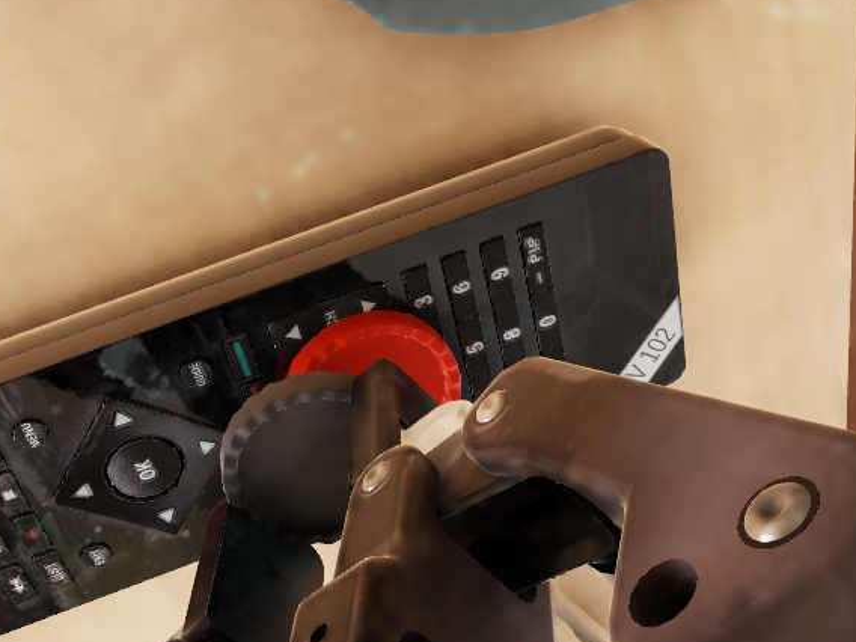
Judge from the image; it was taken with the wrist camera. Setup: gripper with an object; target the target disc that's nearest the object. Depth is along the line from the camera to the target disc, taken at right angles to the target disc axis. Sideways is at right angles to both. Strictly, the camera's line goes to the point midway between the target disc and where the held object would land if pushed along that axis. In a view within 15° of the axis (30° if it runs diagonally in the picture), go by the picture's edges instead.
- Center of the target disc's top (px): [376, 403]
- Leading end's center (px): [316, 449]
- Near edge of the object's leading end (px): [281, 376]
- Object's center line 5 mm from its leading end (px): [319, 467]
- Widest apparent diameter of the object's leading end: 192 px
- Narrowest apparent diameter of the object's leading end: 151 px
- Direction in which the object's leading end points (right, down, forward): [-0.12, -0.53, 0.84]
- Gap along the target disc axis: 11.4 mm
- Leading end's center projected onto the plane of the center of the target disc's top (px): [302, 413]
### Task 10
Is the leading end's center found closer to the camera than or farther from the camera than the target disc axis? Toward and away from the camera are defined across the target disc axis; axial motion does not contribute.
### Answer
Closer
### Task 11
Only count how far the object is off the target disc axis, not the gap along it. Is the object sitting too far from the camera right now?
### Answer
No
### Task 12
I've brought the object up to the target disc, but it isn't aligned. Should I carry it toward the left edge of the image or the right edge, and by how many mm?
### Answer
The right edge, 13.2 mm
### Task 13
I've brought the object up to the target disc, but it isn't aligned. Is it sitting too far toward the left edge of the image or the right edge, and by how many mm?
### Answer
The left edge, 13.2 mm
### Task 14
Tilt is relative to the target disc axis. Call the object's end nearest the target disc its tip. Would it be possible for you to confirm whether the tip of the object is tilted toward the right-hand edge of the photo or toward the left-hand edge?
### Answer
It is tilted toward the right-hand edge.
